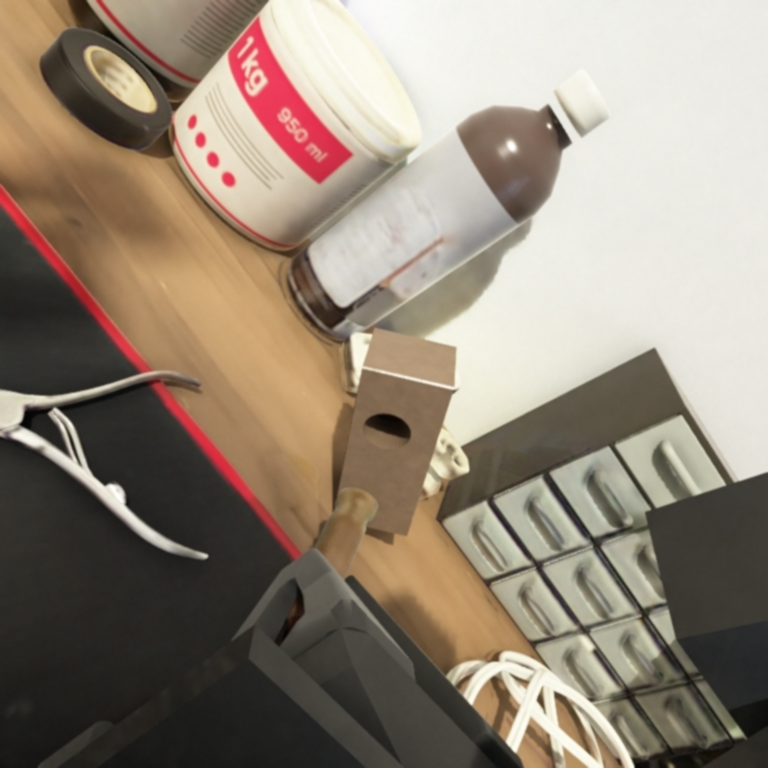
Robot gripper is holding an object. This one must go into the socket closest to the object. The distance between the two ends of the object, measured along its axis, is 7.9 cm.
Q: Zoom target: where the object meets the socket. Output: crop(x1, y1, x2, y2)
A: crop(260, 360, 490, 590)
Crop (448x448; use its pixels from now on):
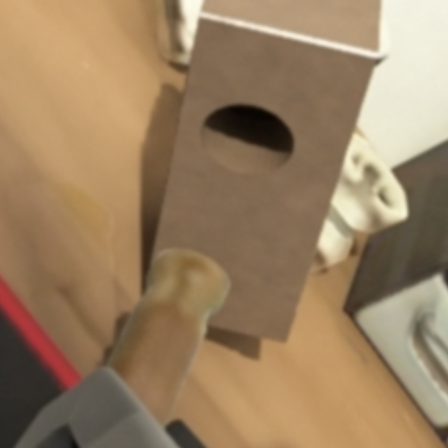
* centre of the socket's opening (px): (247, 139)
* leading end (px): (193, 271)
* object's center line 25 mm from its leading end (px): (148, 377)
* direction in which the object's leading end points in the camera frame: [0.28, -0.57, 0.77]
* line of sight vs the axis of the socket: 39 degrees
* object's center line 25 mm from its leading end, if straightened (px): (168, 376)
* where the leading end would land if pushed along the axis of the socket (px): (221, 155)
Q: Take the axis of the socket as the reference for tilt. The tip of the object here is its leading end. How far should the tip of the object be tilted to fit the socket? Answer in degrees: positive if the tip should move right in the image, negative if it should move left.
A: -8°
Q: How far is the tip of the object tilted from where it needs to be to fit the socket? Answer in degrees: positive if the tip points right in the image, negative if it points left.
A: +8°
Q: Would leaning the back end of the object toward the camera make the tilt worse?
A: No
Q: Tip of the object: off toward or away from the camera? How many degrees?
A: Toward, 4°
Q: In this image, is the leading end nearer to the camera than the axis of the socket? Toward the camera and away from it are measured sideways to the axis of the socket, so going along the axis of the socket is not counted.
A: no
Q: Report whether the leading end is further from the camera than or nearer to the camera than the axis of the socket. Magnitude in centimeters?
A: further, 0.59 cm
